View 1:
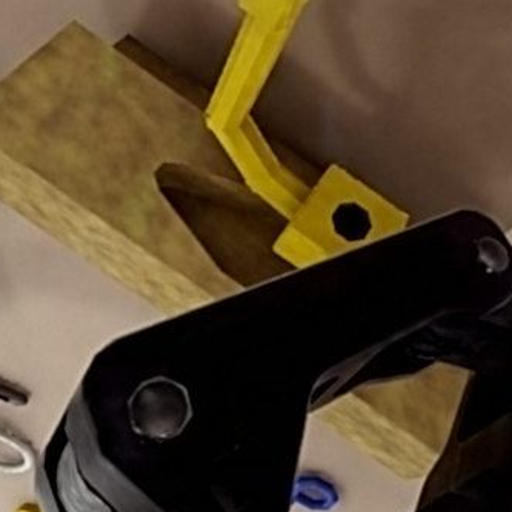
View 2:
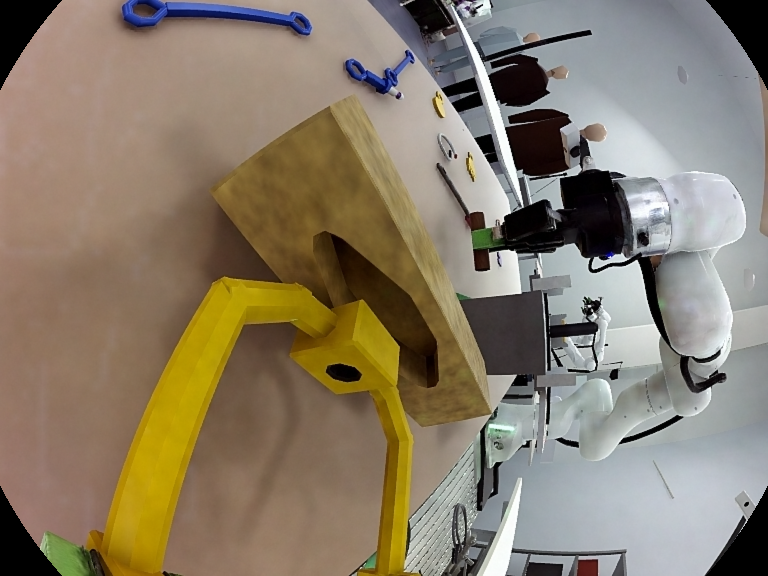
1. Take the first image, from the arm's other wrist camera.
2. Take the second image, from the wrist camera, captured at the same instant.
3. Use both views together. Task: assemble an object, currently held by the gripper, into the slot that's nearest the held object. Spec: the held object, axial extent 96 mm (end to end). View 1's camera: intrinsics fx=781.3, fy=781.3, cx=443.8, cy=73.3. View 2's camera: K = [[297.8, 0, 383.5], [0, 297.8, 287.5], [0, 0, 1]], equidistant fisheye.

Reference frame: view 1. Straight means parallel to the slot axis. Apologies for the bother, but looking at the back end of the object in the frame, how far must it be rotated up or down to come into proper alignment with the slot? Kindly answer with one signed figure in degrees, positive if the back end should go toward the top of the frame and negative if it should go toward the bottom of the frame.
-3°
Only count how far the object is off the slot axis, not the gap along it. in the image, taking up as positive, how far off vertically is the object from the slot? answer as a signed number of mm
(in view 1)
+5 mm
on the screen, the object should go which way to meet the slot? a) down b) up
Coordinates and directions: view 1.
a
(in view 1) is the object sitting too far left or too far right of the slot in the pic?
too far right
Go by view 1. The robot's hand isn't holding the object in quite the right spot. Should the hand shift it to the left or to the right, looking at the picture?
It should shift it to the left.
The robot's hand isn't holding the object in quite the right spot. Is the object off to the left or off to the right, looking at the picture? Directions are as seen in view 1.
It's off to the right.
